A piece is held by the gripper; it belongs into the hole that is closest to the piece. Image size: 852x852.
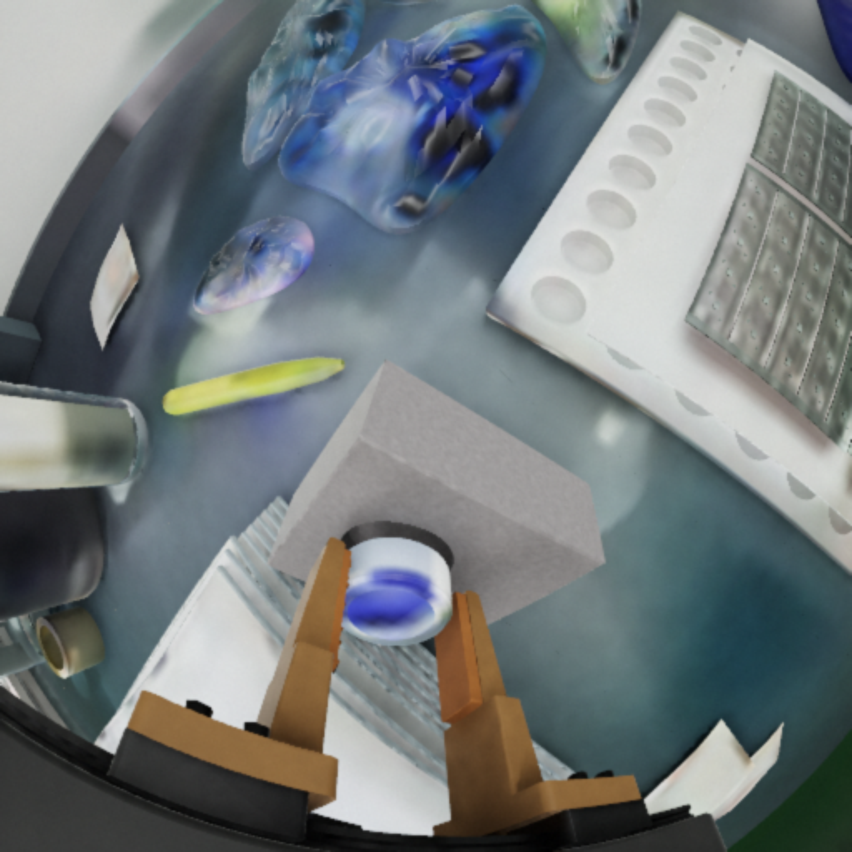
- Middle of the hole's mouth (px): (396, 556)
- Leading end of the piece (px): (393, 577)
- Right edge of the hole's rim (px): (453, 565)
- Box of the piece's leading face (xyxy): [337, 537, 449, 610]
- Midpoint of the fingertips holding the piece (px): (396, 586)
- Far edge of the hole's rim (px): (391, 583)
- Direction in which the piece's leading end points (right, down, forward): [-0.01, -0.47, 0.88]
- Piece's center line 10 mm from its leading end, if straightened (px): (387, 609)
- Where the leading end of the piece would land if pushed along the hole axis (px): (396, 557)

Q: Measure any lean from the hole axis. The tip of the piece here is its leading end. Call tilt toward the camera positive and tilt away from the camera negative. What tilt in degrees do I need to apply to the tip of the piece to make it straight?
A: +12°

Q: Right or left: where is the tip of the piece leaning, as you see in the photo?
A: left

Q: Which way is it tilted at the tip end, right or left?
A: left
